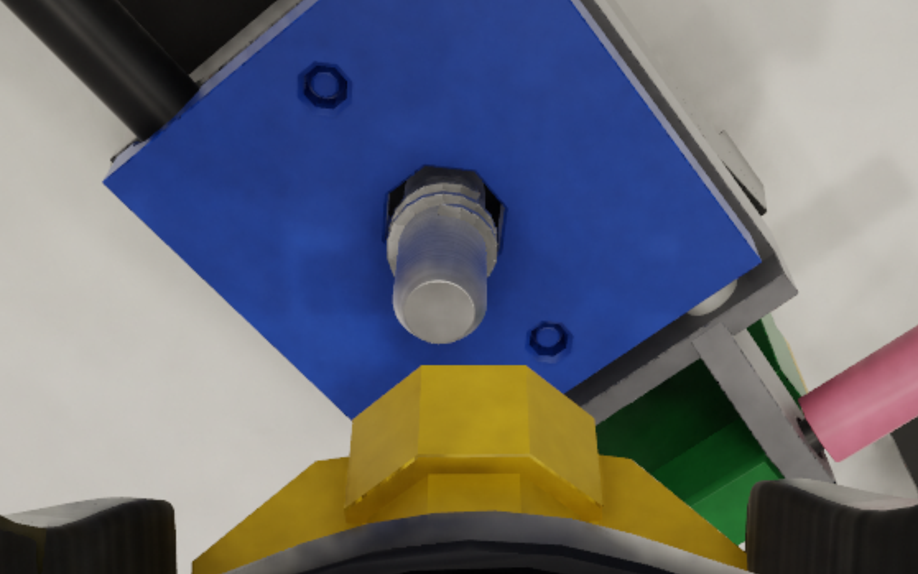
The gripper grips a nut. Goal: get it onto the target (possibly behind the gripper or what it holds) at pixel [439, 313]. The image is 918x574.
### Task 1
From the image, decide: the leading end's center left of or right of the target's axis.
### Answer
right

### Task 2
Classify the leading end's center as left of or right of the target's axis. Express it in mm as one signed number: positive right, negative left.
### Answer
6

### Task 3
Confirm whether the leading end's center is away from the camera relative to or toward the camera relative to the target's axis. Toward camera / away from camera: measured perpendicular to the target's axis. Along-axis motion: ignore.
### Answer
away

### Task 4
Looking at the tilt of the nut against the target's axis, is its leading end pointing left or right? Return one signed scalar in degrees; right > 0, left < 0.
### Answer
0

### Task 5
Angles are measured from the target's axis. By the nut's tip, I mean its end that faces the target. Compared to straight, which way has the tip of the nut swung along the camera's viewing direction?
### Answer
Toward the camera

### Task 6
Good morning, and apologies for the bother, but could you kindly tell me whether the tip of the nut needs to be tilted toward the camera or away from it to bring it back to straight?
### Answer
Away
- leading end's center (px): (474,451)
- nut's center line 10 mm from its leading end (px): (474,501)
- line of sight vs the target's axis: 29°
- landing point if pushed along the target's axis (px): (474,326)
